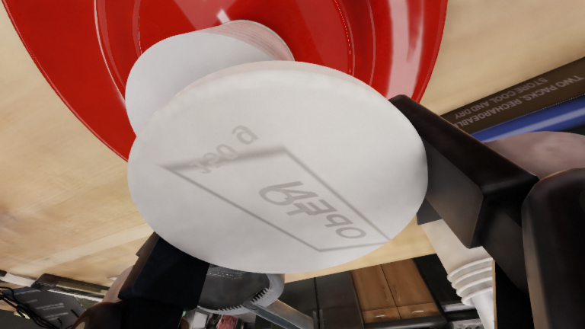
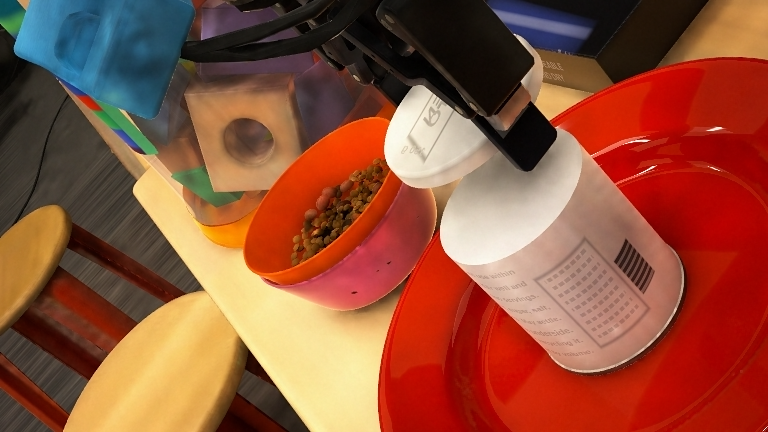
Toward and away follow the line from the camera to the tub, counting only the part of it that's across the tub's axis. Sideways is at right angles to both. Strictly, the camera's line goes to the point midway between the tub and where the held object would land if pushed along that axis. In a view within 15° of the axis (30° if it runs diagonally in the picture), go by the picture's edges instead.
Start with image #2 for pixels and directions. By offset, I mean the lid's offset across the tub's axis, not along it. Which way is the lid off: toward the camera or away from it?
Away from the camera, 22.4 mm.
